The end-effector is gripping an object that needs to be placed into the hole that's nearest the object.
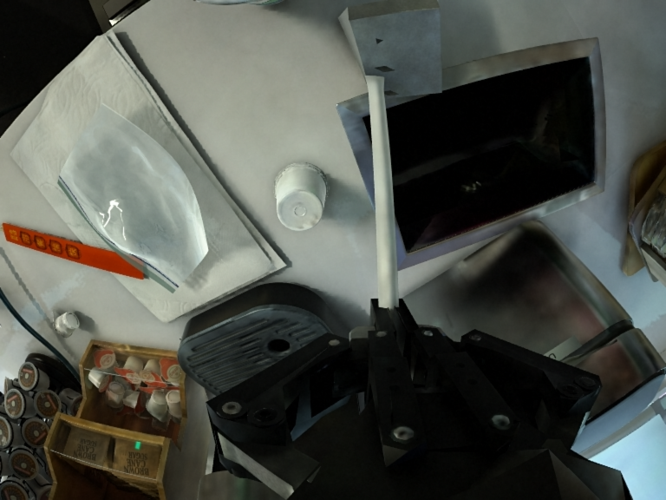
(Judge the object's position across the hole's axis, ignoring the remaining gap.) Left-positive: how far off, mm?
7 mm
